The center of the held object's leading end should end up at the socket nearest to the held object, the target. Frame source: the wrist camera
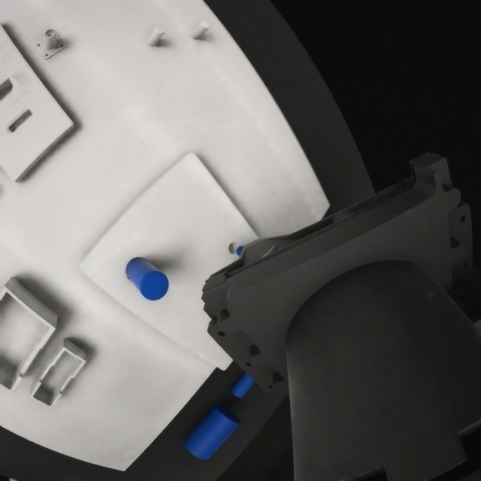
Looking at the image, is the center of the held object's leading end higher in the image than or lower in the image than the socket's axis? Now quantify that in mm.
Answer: lower, 0.8 mm
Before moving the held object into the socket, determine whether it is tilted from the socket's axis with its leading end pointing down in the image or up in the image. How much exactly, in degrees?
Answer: Hard to tell from this view: somewhere between 16° up and 22° down. I'd look again from closer, or from another side.
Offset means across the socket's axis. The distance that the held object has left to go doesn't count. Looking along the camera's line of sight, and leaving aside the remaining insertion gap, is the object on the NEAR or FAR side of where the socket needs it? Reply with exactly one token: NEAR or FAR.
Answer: FAR
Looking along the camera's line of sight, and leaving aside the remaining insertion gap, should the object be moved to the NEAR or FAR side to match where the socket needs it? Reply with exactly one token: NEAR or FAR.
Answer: NEAR
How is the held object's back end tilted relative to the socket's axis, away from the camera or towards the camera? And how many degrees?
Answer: Can't tell exactly from this view: somewhere between 35° towards and 3° away. A closer look or another angle would help.
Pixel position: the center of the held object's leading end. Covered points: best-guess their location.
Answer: [240, 250]
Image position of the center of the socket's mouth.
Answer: [233, 247]
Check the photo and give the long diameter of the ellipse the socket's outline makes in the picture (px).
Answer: 12 px
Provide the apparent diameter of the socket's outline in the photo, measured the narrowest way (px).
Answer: 9 px
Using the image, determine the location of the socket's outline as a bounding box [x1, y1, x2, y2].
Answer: [228, 242, 238, 253]
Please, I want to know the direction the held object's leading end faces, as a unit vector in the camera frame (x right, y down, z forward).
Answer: [-0.44, -0.16, 0.88]
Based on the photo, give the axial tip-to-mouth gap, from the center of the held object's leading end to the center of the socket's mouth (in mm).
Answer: 4.4 mm
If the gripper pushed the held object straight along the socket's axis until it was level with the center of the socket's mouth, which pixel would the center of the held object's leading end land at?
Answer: [237, 249]
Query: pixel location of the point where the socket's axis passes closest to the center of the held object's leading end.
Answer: [237, 248]
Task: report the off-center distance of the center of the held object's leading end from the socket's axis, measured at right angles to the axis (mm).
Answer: 4.0 mm
